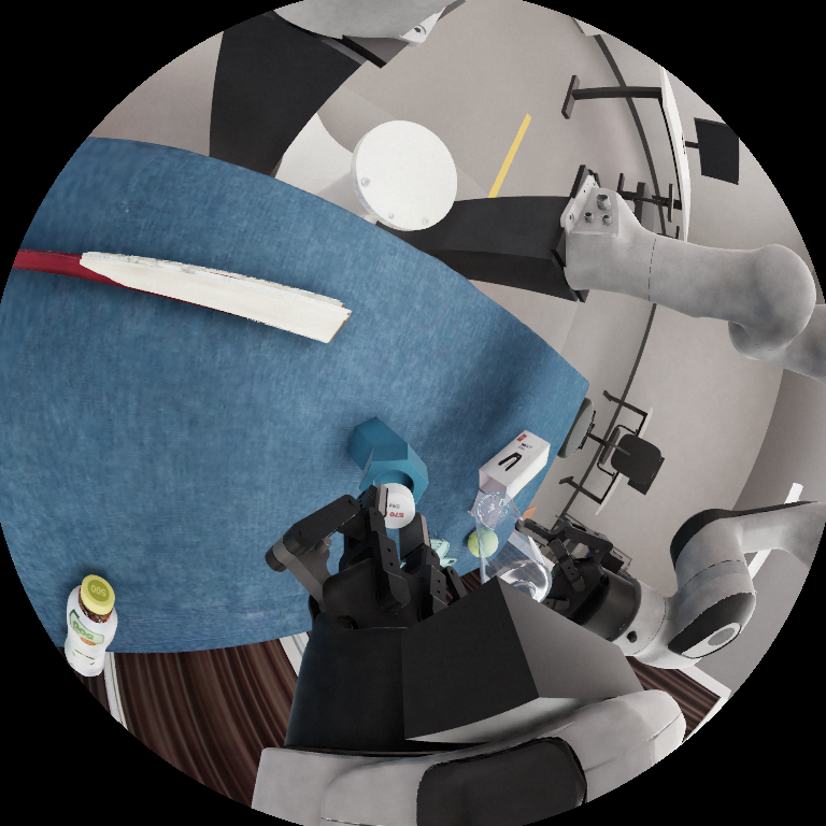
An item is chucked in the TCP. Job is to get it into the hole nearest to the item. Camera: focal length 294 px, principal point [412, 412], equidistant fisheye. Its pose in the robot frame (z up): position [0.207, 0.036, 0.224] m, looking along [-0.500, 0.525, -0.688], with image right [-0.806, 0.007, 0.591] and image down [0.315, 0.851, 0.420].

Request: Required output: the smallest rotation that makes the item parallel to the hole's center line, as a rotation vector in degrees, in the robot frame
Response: [-6, 2, 5]

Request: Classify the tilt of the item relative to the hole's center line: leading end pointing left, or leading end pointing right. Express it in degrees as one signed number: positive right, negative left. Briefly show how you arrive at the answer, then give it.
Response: Leading end at [392, 500]
10 mm back along its center line: [392, 507]
If it were straight, that would be at [392, 508]
The difference has a component of 0.3 px right
At about 1.33 px/mm, that's 0.3 / 1.33 = 0.2 mm
Its back end leans asin(0.2 / 10) = 1° that way, so its leading end points left
Answer: -1

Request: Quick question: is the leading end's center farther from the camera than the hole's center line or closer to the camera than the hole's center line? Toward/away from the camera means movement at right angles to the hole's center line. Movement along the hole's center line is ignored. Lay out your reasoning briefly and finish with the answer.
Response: Leading end at [392, 500], hole at [393, 486]
Gap along the axis ≈ 20.9 mm
Pushed straight in, it lands at [393, 485]
Its miss has a component of 1.8 px closer to the camera
Scale that way ≈ 0.94 px/mm
Offset = 1.8 / 0.94 = 1.9 mm
Answer: closer

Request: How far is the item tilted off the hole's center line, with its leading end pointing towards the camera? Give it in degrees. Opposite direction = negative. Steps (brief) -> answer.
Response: If it were straight, the item would be seen about 39° from end-on
It's seen about 32° from end-on
Its back end leans 39 - 32 = 7° closer to the camera, so its leading end points farther from the camera
Answer: -7

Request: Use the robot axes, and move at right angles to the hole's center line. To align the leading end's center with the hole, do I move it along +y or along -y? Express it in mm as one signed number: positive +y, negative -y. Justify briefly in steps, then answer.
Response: Move right ≈ -0.1 mm, along [-0.81, 0.09, 0.58]
Move farther from the camera ≈ 1.9 mm, along [0.16, 0.98, 0.09]
y: -0.1 × 0.09 + 1.9 × 0.98 = 1.9 mm
Answer: 1.9

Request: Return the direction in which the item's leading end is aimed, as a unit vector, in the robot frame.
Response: [-0.52, 0.29, -0.81]
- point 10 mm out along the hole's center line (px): [393, 494]
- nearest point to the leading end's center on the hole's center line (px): [392, 502]
